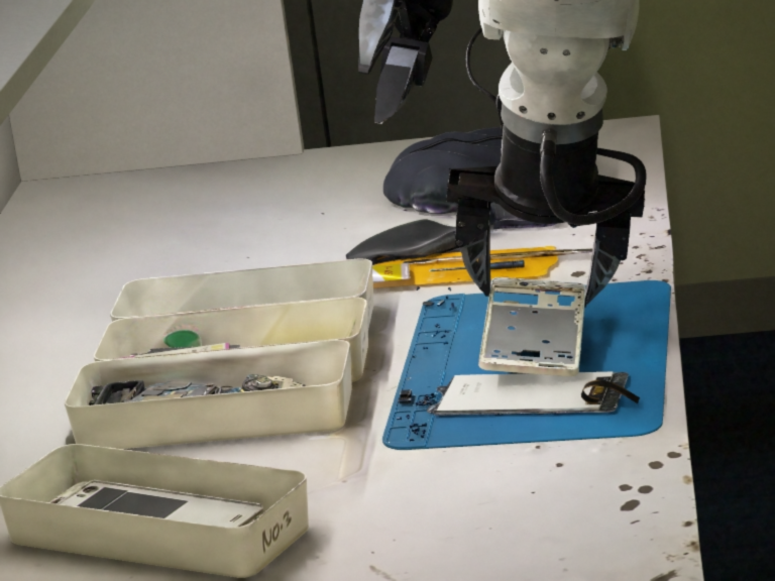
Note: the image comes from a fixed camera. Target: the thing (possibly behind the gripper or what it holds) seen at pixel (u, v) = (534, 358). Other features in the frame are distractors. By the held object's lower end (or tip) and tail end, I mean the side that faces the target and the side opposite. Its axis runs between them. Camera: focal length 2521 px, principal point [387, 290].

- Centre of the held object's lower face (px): [533, 328]
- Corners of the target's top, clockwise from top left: [425, 296], [671, 278], [663, 432], [377, 450]
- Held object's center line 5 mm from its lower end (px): [534, 322]
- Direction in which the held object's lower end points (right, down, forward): [-0.03, 0.90, 0.44]
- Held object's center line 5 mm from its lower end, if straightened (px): [533, 322]
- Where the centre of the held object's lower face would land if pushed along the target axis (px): [536, 353]
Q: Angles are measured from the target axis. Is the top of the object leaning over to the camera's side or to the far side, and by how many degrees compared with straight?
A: To the camera's side, 6 degrees.
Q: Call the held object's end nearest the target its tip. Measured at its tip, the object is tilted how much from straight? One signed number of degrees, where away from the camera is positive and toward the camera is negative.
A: +6°
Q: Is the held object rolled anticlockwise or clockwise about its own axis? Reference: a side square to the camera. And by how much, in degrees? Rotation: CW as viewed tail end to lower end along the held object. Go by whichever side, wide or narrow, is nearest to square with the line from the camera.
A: 2 deg clockwise
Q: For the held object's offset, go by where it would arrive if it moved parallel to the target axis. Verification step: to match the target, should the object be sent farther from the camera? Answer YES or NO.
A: NO
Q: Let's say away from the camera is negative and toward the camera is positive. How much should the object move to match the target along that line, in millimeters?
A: +10.3 mm
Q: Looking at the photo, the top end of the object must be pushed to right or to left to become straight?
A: left
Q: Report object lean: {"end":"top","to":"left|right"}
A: {"end":"top","to":"right"}
